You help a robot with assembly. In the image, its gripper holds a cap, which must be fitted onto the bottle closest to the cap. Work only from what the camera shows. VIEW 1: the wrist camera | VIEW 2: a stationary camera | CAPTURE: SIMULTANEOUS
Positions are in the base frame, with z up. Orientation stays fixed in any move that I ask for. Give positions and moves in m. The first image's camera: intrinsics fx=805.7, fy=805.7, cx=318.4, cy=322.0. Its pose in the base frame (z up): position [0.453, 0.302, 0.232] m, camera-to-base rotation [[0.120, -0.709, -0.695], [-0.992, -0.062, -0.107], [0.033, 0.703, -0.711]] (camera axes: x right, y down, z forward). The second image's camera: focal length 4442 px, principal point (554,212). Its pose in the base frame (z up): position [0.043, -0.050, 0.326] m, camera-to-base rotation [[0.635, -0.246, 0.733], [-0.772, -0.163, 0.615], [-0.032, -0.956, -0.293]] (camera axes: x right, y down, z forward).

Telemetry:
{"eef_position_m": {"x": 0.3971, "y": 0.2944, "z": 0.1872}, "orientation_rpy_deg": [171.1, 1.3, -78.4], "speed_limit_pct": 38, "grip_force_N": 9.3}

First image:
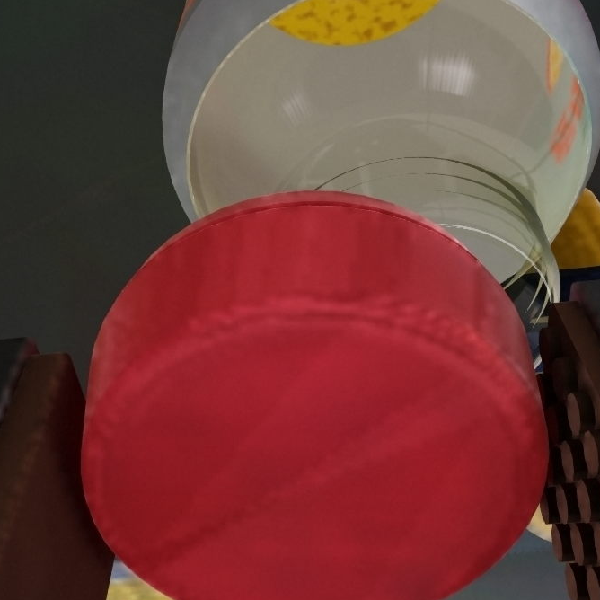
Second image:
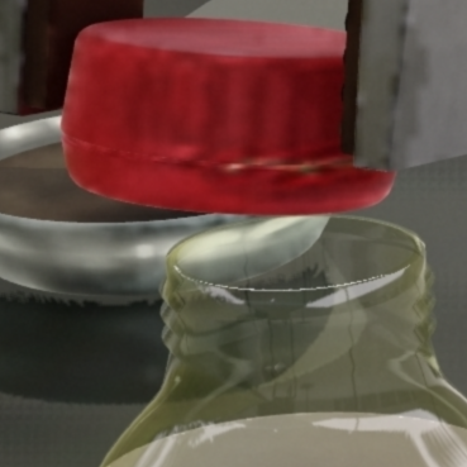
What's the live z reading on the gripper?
0.1872
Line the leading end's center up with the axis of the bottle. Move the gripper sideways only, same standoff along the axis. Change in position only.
{"x": -0.0011, "y": -0.0111, "z": 0.0000}
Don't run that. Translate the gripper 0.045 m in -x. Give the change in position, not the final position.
{"x": -0.0450, "y": 0.0000, "z": 0.0000}
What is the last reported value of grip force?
9.3 N
